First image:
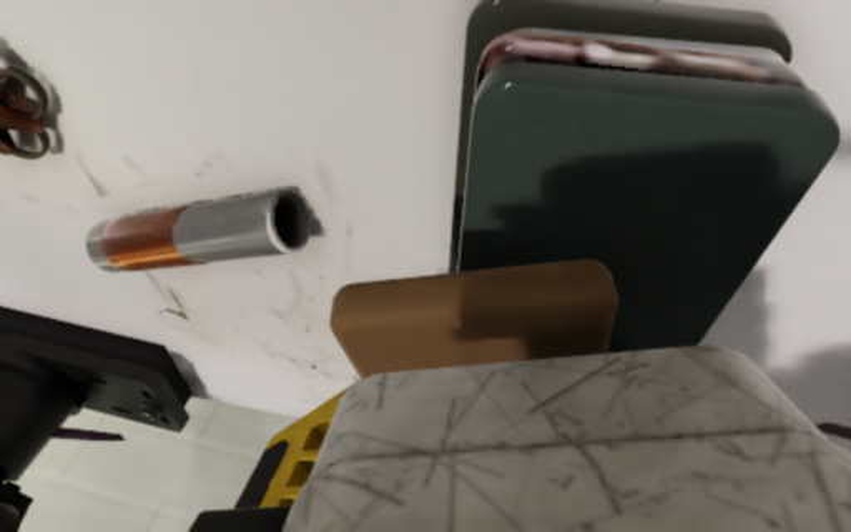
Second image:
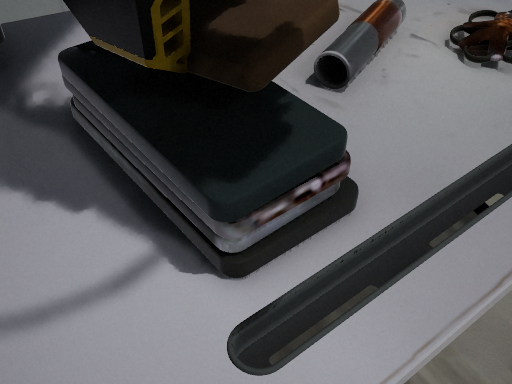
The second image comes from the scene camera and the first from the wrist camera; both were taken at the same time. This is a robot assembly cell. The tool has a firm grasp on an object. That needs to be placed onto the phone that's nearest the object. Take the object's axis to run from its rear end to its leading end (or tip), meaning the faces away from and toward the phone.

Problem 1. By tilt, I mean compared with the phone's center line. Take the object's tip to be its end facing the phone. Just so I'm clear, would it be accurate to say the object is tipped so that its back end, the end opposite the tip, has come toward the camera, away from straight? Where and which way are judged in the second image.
Yes
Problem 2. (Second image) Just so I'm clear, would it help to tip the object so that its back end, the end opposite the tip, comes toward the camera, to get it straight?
No
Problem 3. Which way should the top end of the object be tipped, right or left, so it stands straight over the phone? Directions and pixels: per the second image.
It should be tipped right.
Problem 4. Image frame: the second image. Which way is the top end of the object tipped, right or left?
It's tipped left.
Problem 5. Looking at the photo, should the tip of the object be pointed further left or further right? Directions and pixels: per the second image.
It should be pointed further left.
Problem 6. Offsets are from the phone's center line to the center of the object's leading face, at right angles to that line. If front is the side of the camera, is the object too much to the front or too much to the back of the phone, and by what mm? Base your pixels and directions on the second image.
Too much to the back, 15.0 mm.
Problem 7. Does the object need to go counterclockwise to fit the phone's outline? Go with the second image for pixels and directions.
No
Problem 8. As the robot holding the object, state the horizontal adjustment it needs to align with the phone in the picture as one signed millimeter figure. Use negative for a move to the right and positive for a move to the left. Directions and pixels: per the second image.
+19.2 mm
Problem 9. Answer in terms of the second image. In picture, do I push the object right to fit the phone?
No
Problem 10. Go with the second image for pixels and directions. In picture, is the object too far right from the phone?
Yes
